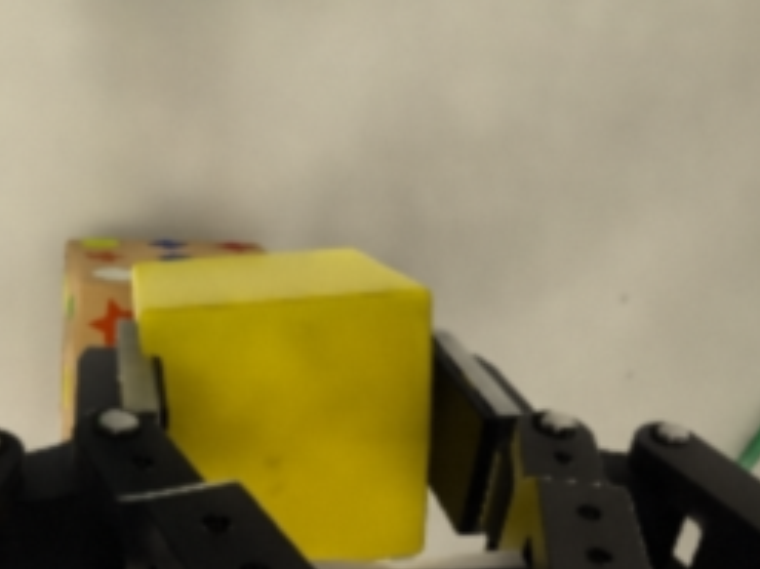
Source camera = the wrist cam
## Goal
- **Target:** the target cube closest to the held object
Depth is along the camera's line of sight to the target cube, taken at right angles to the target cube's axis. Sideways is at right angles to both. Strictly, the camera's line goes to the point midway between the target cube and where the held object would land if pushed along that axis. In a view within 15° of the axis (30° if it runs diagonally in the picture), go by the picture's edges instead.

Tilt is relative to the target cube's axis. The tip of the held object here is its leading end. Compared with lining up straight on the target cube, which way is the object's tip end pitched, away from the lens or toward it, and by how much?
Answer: Away from the lens, 4.8°
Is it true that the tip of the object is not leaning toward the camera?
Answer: Yes
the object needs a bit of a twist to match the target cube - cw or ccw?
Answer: cw
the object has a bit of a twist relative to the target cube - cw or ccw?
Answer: ccw
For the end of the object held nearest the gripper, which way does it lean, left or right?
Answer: left
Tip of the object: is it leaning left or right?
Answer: Right.
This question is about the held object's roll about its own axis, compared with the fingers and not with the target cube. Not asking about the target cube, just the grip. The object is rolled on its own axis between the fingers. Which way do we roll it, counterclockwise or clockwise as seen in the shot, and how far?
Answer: Clockwise, 5.8°
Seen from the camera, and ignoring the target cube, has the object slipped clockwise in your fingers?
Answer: No
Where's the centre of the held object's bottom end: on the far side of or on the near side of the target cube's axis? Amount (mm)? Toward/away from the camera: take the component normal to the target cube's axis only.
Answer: 3 mm to the near side
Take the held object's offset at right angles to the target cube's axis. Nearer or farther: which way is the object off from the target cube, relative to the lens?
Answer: Nearer
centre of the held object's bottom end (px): x=249, y=364
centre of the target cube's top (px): x=188, y=404
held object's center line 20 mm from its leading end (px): x=264, y=392
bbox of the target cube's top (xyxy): [62, 283, 317, 508]
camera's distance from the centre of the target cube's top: 20.7 cm
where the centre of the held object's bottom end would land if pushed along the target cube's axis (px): x=245, y=358
